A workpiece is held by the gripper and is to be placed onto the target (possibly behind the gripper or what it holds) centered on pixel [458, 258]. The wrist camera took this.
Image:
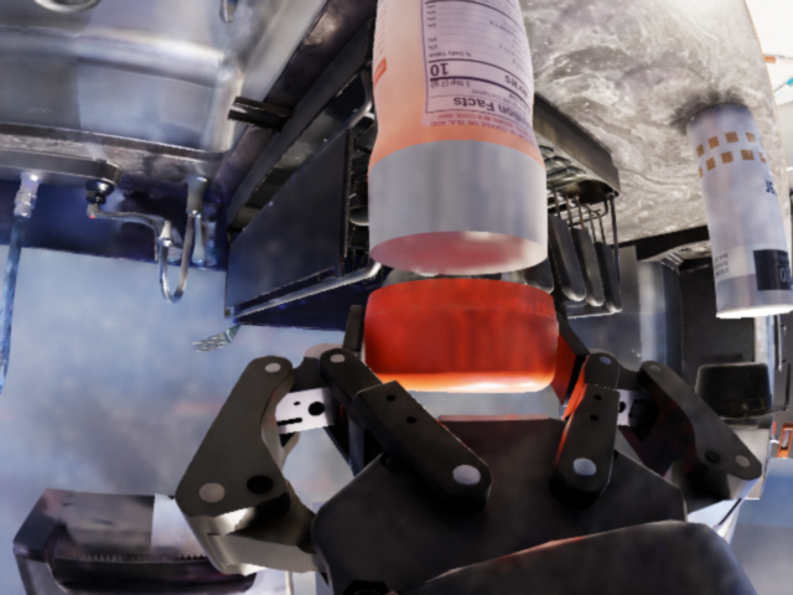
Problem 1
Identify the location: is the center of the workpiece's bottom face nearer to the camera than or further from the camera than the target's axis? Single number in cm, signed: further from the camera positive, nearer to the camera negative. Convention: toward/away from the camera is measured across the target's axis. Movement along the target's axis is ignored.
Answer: 0.9
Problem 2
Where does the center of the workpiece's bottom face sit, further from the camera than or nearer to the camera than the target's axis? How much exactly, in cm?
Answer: 0.9 cm further
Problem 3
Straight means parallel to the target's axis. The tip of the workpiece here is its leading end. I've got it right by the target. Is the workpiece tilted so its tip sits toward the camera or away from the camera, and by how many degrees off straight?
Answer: Tip away from the camera, 4.0°
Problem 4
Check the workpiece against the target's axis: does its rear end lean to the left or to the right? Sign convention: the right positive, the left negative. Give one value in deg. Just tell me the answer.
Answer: -0.2
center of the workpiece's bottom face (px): [460, 301]
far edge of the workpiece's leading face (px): [460, 316]
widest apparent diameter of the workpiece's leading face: 185 px
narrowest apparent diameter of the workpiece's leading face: 39 px
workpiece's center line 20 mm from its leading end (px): [460, 353]
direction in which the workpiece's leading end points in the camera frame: [0.04, -0.98, 0.21]
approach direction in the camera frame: [0.03, -0.99, 0.14]
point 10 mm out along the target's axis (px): [458, 284]
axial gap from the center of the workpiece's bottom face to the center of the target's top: 1.5 cm
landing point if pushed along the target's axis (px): [460, 263]
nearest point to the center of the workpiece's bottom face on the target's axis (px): [458, 298]
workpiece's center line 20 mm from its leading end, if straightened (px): [460, 353]
